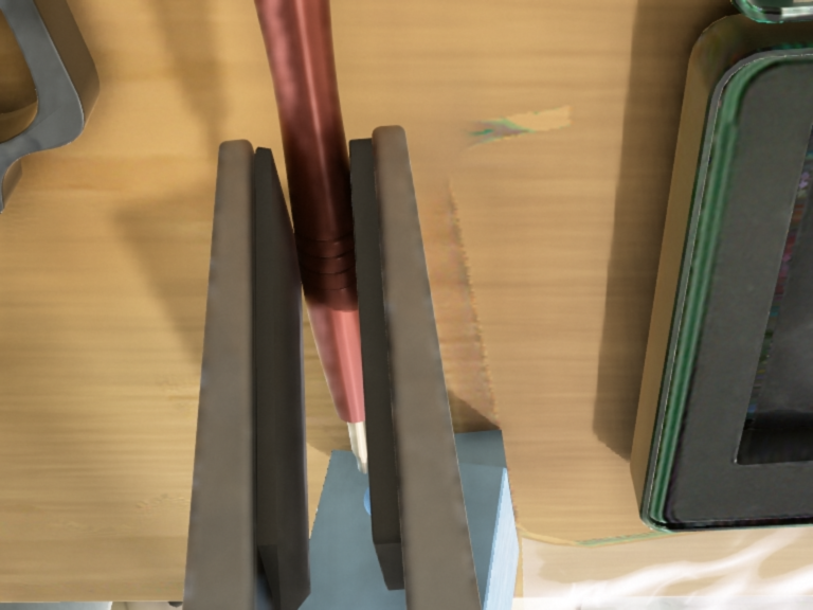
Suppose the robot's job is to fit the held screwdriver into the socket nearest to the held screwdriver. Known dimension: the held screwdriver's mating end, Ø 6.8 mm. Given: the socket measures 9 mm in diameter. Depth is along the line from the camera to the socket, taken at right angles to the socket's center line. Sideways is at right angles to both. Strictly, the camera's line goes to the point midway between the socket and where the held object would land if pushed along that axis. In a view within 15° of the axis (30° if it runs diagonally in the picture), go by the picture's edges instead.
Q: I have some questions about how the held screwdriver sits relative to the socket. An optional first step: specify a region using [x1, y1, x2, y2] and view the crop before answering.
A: [270, 340, 470, 540]
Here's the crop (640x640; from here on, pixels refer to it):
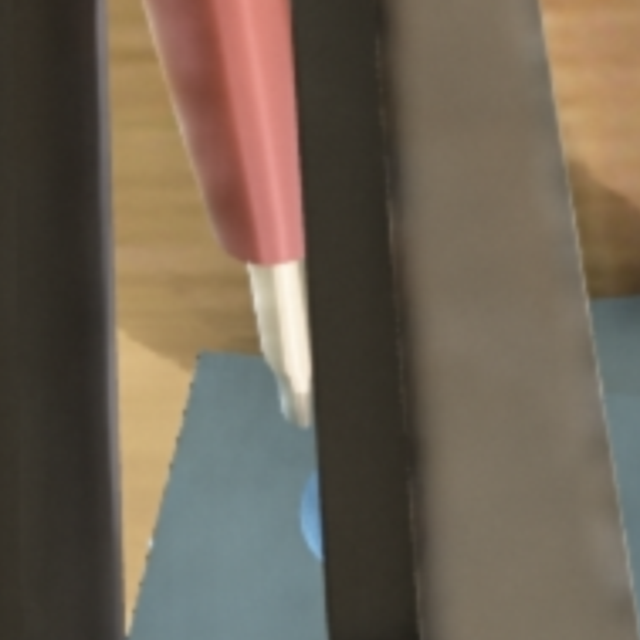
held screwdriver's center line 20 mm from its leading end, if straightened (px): (234, 267)
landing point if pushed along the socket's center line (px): (322, 468)
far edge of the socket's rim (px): (348, 442)
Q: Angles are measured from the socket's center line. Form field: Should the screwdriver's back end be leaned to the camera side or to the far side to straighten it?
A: The back end should be leaned 7° to the camera side.
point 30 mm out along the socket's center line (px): (275, 264)
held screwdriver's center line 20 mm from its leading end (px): (271, 211)
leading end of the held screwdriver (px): (305, 430)
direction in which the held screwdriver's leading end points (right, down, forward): [0.06, 0.71, 0.70]
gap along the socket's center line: 5.2 mm
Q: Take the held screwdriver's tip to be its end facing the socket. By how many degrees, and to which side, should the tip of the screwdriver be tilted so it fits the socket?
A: 9° to the right
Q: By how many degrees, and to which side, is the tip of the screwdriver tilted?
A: 9° to the left
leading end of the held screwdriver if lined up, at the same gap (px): (360, 469)
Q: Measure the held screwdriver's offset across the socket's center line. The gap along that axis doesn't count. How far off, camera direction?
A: 3.7 mm too far from the camera.
